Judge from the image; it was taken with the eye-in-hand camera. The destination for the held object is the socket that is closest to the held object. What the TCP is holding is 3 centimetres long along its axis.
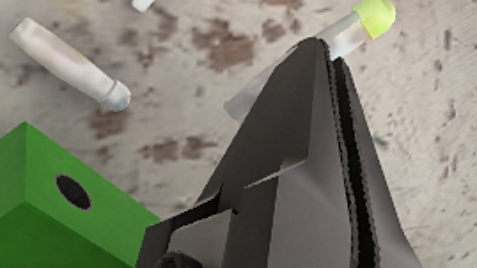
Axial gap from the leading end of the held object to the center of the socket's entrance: 27 mm
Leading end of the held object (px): x=230, y=114
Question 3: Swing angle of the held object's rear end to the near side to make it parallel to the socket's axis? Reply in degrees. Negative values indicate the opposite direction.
-1
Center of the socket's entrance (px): x=73, y=192
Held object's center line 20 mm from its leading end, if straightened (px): x=335, y=39
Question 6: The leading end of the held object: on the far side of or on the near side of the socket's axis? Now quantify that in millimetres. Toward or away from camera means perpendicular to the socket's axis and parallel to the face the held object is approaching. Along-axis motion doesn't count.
3 mm to the far side
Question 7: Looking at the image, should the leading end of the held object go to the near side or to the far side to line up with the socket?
Near side
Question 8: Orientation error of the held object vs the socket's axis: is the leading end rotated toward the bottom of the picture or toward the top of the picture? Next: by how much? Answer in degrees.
1 degree up
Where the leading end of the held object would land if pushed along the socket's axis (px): x=96, y=210
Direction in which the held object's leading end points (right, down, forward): [-0.82, 0.57, 0.10]
